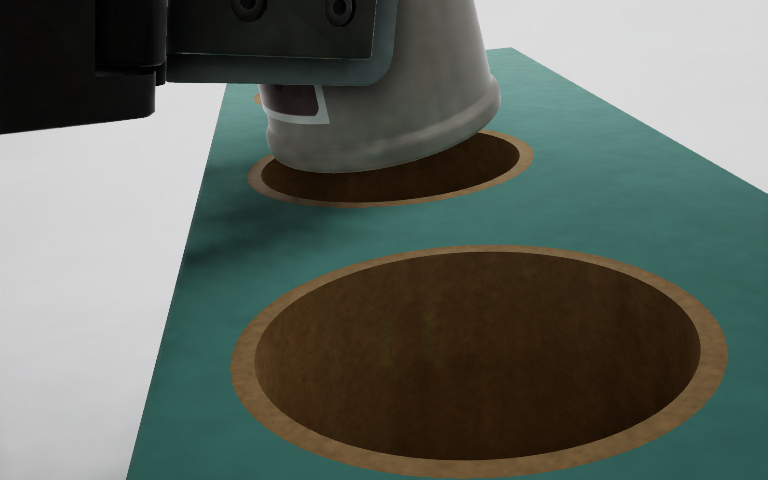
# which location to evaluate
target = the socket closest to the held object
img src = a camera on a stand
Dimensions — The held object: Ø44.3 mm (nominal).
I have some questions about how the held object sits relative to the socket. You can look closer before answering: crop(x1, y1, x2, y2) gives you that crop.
crop(210, 0, 640, 430)
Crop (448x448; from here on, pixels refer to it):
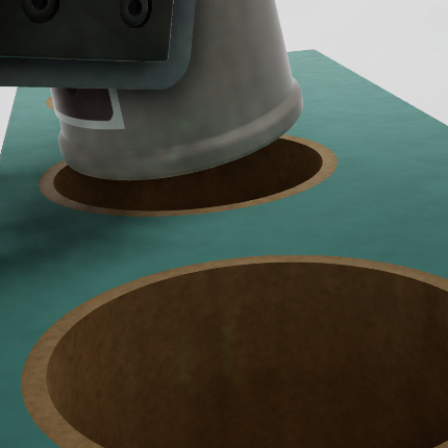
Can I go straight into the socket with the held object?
Not yet. Tilt the held object's back end 7° right and 7° farther from the camera, pivoting on its leading end. Then slide it straight in.
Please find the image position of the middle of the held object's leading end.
[182, 129]
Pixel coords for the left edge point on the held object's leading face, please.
[62, 153]
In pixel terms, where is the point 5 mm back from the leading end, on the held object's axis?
[176, 103]
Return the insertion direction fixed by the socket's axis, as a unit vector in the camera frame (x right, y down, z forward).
[0.08, 0.93, 0.35]
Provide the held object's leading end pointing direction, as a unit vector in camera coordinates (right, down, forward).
[0.20, 0.87, 0.45]
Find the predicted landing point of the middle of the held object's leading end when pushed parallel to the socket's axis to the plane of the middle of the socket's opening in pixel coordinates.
[185, 166]
